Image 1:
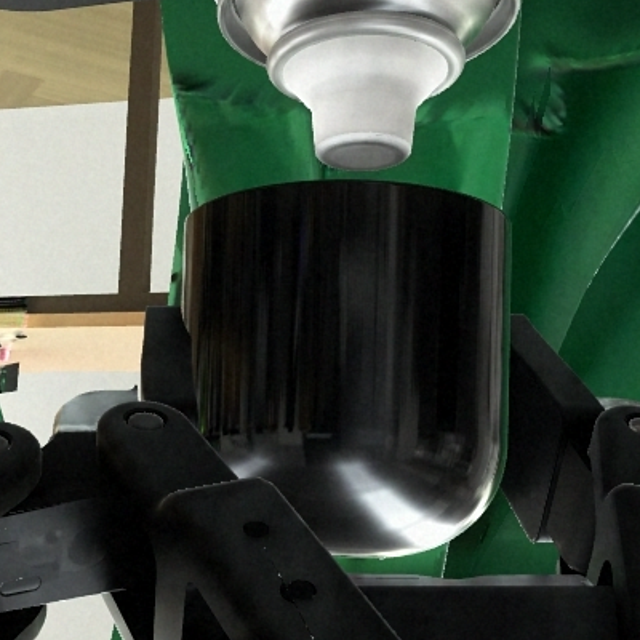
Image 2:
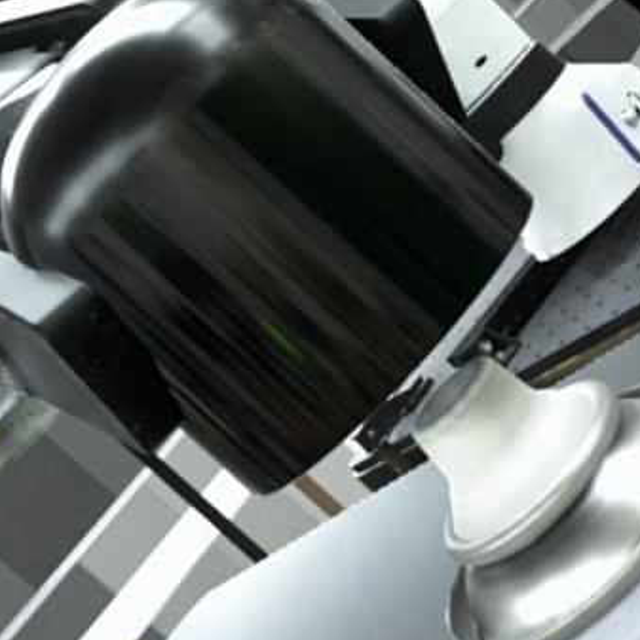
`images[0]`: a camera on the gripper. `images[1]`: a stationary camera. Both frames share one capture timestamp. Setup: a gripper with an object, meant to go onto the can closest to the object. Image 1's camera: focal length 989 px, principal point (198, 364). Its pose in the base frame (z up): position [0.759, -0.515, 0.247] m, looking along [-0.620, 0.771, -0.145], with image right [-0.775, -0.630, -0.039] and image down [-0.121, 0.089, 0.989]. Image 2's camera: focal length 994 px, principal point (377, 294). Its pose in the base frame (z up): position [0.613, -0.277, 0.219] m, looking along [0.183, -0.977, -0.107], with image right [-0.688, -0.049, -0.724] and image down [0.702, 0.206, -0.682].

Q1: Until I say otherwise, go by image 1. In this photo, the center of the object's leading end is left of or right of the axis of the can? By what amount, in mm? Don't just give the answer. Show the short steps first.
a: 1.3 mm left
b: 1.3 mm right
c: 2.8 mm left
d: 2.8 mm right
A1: Leading end at (344, 231), can at (362, 157)
Gap along the axis ≈ 11.6 mm
Pushed straight on, it lands at (345, 165)
Its miss has a component of 17.2 px left
Scale that way ≈ 6.09 px/mm
Offset = 17.2 / 6.09 = 2.8 mm
=> c
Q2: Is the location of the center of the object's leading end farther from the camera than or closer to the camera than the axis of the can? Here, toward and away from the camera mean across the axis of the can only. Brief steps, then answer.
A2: Image 1: leading end at (344, 231), can at (362, 157)
Image 2: leading end at (390, 341), can at (447, 394)
Let g be the gap along the axis, d the offset away from image 1's camera, and s the offset to the right in image 1
s ≈ -2.8 mm
In image 1 it looks 12.2 mm out along the axis: 0.94 g + 0.35 d = 12.2
In image 2 it looks 0.1 mm across the axis (down is positive): -0.58 d - 0.81 s = 0.1
Solving: g = 11.6 mm, d = 3.7 mm
=> Farther
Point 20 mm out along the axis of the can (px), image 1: (360, 275)
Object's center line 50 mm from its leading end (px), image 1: (336, 536)
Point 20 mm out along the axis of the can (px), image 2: (342, 296)
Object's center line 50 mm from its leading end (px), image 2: (105, 78)
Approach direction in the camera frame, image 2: [0.72, 0.68, 0.11]
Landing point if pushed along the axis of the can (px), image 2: (452, 400)
